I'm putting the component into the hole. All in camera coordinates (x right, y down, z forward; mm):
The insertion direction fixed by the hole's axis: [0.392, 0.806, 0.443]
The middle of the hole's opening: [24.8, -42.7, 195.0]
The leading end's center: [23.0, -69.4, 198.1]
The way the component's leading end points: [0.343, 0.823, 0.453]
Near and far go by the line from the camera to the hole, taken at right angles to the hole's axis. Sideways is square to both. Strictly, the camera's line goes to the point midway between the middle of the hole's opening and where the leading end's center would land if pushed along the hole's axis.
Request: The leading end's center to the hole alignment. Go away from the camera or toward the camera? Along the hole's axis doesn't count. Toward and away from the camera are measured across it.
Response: toward
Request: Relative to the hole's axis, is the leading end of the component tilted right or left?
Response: left
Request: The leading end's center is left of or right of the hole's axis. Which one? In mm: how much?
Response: right, 6.7 mm
